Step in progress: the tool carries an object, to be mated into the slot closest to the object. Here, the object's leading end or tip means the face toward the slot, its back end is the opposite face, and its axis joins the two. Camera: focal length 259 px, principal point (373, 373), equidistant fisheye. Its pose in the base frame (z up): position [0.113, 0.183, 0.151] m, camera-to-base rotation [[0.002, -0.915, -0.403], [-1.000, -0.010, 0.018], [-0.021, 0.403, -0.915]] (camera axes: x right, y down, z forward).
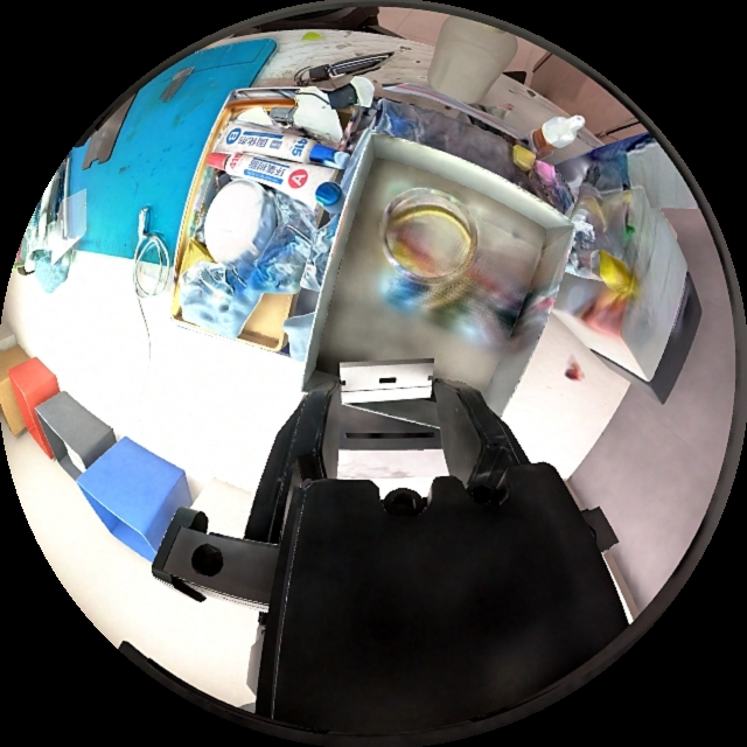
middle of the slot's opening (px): (390, 435)
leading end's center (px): (387, 400)
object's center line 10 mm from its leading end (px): (387, 380)
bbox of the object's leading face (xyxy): [342, 396, 430, 404]
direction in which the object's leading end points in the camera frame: [0.00, 0.87, 0.49]
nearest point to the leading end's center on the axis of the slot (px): (392, 402)
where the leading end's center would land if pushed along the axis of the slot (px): (386, 433)
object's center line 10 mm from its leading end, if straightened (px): (387, 379)
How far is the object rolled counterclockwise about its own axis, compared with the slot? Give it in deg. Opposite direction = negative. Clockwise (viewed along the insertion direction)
+7
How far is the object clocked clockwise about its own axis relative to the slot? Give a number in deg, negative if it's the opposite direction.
-7
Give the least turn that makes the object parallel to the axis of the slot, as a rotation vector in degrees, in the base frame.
[0, 5, 0]
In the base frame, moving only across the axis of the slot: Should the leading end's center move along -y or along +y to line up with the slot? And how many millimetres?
-y, 2 mm
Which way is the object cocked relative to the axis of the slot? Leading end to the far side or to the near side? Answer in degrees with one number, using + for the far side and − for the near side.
+5
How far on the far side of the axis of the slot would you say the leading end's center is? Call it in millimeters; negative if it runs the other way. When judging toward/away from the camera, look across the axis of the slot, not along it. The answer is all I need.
+2
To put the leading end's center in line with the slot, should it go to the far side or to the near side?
near side
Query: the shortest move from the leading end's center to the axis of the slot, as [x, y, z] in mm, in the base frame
[0.0, -2.1, 1.9]
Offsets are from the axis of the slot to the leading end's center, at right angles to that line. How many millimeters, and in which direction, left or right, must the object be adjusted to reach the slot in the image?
2 mm, right
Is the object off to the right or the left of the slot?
It's off to the left.
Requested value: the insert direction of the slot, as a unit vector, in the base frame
[-1.00, 0.00, 0.00]
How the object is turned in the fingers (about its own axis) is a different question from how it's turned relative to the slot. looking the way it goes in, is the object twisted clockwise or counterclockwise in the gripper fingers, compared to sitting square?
counterclockwise
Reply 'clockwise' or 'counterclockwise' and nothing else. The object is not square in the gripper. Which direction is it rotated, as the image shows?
counterclockwise
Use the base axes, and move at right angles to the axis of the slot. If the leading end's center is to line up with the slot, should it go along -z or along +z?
+z
